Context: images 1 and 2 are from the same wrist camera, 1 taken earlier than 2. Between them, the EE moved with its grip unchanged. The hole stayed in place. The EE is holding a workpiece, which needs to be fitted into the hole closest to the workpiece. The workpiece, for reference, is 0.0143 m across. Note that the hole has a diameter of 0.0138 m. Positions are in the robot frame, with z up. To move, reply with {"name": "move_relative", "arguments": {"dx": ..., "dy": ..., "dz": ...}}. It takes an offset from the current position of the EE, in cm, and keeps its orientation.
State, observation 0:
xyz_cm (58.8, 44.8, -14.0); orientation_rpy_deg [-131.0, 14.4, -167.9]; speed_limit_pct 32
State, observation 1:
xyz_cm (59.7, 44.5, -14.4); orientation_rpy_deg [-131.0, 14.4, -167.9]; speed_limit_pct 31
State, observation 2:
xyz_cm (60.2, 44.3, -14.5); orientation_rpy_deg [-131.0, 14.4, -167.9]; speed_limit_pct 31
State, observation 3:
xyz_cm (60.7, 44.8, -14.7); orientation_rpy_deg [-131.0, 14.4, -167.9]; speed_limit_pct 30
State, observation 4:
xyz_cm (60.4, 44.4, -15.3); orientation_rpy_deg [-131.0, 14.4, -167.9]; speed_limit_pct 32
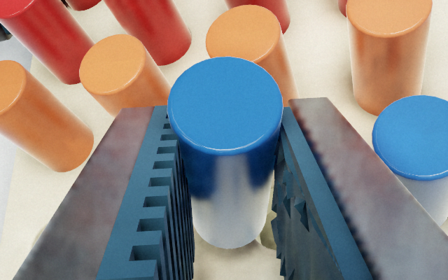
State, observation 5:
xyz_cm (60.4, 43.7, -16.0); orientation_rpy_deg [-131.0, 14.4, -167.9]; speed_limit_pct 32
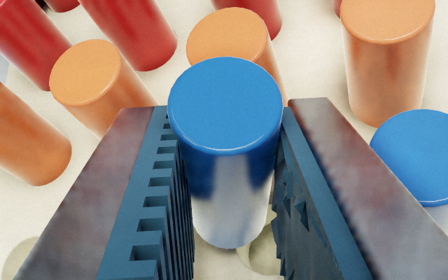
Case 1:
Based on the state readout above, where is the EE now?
(60.4, 43.7, -16.0)

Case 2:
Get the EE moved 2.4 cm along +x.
{"name": "move_relative", "arguments": {"dx": 2.4, "dy": 0.0, "dz": 0.0}}
